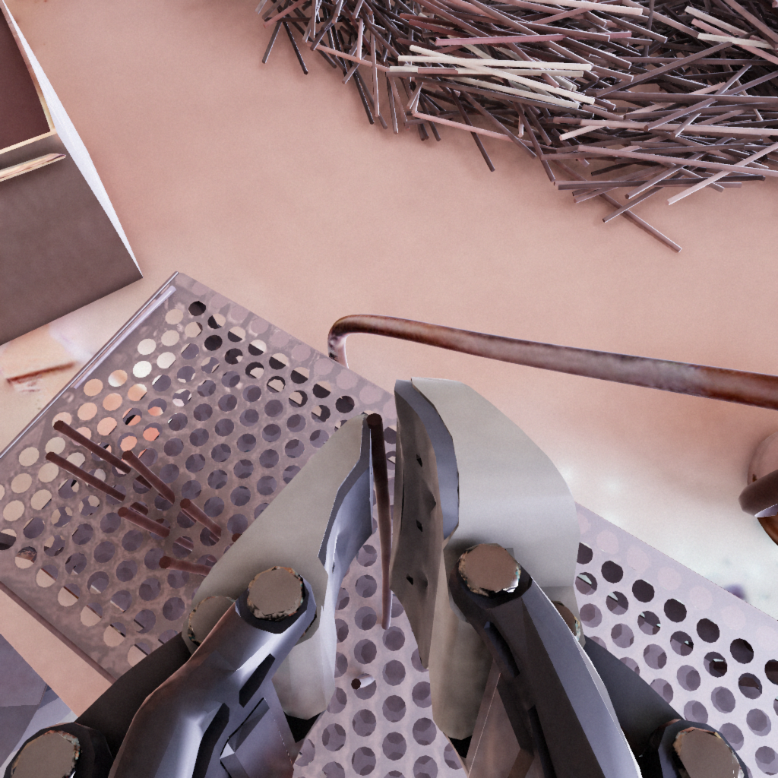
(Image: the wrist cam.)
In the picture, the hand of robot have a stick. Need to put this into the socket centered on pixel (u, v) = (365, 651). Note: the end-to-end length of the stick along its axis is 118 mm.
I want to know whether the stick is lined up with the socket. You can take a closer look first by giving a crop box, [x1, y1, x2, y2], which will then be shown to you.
[340, 570, 460, 690]
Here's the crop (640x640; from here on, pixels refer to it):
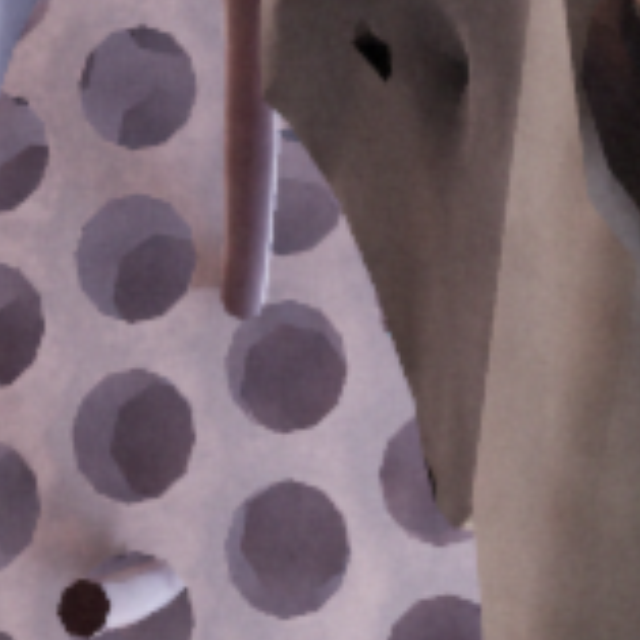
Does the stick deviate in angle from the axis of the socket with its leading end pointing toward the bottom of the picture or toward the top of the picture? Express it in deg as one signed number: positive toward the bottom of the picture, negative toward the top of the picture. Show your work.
Leading end at [243, 298]
30 mm back along its center line: [233, 122]
If it were straight, that would be at [229, 271]
The difference has a component of 151.0 px toward the top of the picture
At about 18.61 px/mm, that's 151.0 / 18.61 = 8.1 mm
Its tail end leans asin(8.1 / 30) = 16° that way, so its leading end points toward the bottom of the picture
Answer: 16
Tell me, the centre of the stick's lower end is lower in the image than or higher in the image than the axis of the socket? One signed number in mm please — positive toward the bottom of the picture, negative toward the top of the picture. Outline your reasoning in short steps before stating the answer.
Leading end at [243, 298], socket at [133, 435]
Gap along the axis ≈ 3.8 mm
Pushed straight in, it lands at [245, 301]
Its miss has a component of 134.4 px toward the top of the picture
Scale that way ≈ 16.52 px/mm
Offset = 134.4 / 16.52 = 8.1 mm
Answer: -8.1
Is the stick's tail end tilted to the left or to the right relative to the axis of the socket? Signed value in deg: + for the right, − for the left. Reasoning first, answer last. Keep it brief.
Leading end at [243, 298]
30 mm back along its center line: [233, 122]
If it were straight, that would be at [229, 271]
The difference has a component of 3.5 px to the right
At about 17.58 px/mm, that's 3.5 / 17.58 = 0.2 mm
Its tail end leans asin(0.2 / 30) = 0° that way
Answer: 0
